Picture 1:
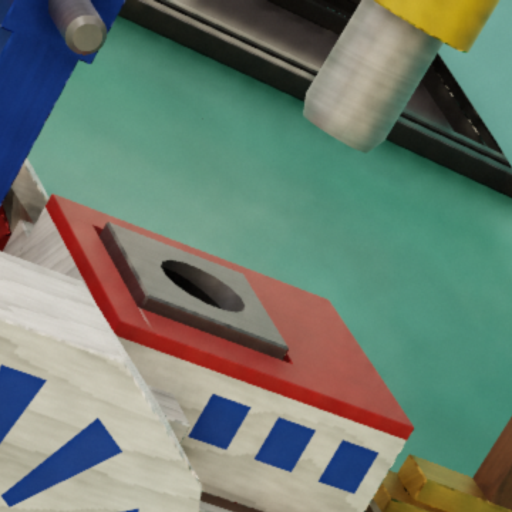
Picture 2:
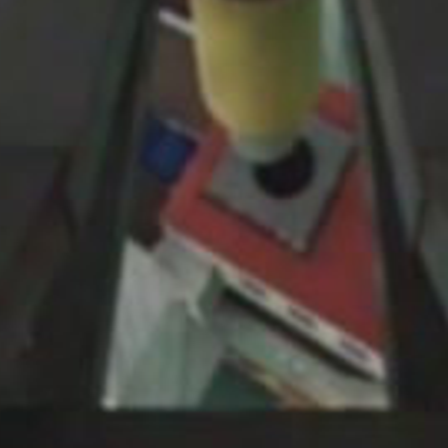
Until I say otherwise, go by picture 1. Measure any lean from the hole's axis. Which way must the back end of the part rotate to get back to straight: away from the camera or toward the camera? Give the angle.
Toward the camera, 7°
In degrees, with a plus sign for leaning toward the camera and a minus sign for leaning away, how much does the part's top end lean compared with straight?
-7°
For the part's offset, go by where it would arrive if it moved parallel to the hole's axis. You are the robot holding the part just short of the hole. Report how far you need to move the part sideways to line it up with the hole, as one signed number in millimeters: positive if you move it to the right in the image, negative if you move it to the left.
-6.1 mm
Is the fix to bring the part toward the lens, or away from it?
Away from the lens, 3.5 mm.
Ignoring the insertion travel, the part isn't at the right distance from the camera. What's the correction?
Move it farther from the camera.
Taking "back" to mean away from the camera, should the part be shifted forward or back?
back
